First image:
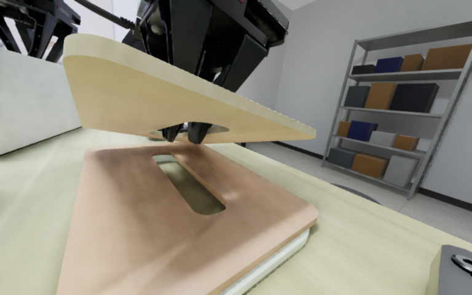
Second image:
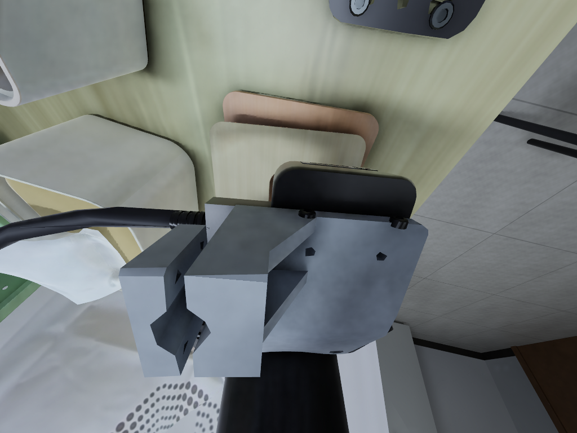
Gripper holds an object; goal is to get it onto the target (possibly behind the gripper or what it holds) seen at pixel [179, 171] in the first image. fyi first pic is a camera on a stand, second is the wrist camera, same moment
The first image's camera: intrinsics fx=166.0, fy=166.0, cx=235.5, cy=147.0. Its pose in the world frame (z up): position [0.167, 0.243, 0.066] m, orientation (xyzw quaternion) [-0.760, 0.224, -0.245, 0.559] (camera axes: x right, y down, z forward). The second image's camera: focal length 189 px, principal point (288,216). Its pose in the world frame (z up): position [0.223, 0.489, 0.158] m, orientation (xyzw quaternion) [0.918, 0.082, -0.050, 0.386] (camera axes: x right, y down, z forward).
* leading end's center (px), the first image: (181,132)
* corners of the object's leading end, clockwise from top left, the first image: (55,39), (321,139), (197,144), (81,127)
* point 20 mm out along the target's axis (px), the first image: (180,147)
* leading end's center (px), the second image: (282,220)
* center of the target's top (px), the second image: (287,198)
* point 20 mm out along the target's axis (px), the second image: (284,211)
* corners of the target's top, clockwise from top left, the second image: (219,88), (386,116), (323,255), (239,239)
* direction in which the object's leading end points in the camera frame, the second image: [-0.07, -0.50, 0.86]
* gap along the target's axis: 32 mm
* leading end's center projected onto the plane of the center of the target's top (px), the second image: (288,198)
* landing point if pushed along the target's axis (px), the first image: (179,171)
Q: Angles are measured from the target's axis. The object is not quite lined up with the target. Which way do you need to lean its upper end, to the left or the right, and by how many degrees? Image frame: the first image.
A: To the left, 4.0°
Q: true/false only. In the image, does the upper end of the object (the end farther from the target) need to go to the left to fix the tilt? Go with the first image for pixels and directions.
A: true
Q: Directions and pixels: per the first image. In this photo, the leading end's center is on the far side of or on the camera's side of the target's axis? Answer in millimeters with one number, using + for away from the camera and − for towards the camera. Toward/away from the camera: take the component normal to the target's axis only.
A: 0
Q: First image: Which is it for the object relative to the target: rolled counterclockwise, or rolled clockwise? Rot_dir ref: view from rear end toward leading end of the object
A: counterclockwise
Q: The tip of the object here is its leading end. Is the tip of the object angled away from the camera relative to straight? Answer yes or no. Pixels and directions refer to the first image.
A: no
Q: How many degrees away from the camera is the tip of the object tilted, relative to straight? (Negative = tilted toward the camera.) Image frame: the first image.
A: -19.3°
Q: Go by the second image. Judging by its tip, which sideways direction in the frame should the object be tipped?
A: Right
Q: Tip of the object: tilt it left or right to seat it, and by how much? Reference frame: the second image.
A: Right by 9.3°
